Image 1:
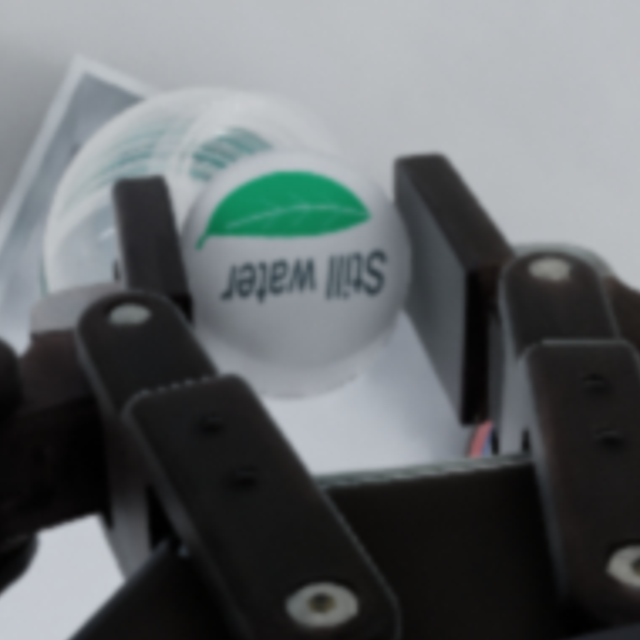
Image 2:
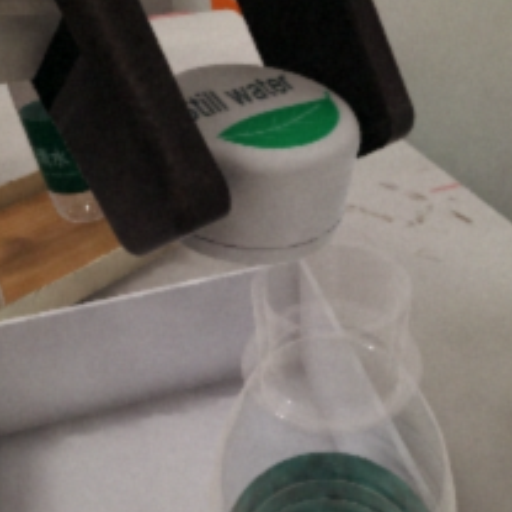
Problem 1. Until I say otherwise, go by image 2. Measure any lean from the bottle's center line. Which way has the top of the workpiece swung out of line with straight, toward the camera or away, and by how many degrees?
Toward the camera, 6.6°
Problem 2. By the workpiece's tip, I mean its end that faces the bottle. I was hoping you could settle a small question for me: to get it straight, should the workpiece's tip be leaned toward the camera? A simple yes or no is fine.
Yes
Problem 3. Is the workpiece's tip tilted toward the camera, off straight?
No.
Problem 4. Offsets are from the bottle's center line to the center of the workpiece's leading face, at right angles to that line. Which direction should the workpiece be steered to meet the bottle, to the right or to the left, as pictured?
It should be steered to the right.
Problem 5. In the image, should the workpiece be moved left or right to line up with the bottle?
Right
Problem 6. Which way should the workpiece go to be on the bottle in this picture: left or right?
right
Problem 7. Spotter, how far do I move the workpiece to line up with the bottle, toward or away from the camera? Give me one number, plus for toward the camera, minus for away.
+13.4 mm
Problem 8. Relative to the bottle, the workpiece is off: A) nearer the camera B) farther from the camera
B
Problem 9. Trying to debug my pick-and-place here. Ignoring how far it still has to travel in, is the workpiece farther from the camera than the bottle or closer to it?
Farther
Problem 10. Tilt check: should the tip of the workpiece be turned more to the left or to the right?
right
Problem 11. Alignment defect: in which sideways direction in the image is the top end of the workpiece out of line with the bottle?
Right
